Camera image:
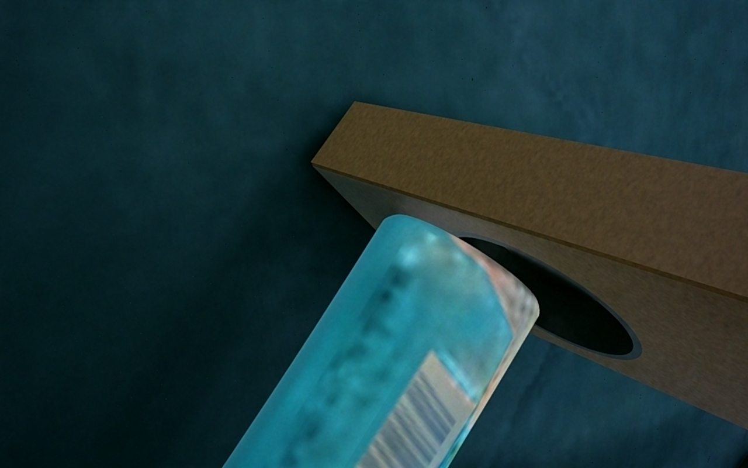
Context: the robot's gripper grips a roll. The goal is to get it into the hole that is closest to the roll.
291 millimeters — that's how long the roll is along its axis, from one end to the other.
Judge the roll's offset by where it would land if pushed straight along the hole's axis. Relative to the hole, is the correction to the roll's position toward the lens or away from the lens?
Away from the lens
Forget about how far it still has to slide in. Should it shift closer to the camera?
No
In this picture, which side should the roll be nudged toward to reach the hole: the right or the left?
It should be nudged toward the right.
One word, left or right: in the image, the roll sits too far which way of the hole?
left
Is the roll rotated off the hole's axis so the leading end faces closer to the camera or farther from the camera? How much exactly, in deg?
4° closer
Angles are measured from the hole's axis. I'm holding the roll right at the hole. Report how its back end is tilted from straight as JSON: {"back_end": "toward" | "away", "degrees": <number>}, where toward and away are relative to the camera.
{"back_end": "away", "degrees": 4}
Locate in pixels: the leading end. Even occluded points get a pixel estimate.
[465, 261]
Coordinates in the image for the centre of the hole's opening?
[536, 297]
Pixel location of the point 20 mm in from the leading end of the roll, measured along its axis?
[422, 328]
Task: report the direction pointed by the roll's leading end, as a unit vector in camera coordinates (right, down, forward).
[0.54, -0.83, 0.14]
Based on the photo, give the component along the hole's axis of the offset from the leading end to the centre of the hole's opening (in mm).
2.0
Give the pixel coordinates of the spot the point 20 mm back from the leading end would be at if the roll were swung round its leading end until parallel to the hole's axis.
[422, 327]
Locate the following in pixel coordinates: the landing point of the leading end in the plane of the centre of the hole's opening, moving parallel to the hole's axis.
[469, 254]
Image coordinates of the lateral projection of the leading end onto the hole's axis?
[531, 304]
